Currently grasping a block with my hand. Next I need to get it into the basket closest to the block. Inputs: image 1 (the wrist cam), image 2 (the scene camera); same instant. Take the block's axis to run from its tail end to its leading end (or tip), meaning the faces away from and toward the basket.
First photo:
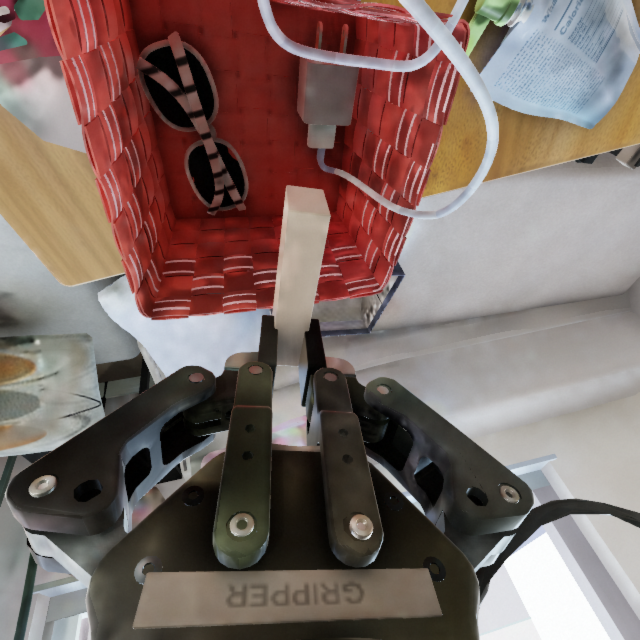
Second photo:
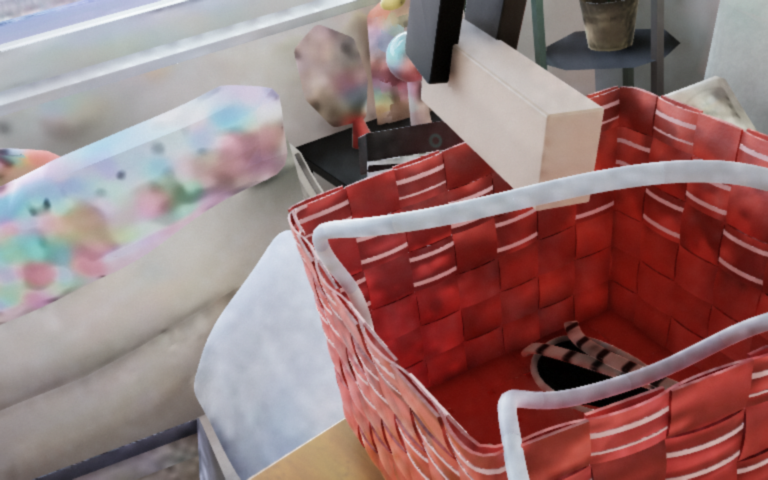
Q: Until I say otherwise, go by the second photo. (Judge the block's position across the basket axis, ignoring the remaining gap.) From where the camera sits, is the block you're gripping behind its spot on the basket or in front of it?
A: Behind
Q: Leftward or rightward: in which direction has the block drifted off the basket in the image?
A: Leftward
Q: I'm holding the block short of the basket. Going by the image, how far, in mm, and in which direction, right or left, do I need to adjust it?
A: 19.8 mm, right
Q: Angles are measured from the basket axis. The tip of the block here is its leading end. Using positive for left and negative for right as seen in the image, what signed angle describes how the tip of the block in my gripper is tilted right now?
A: 10°
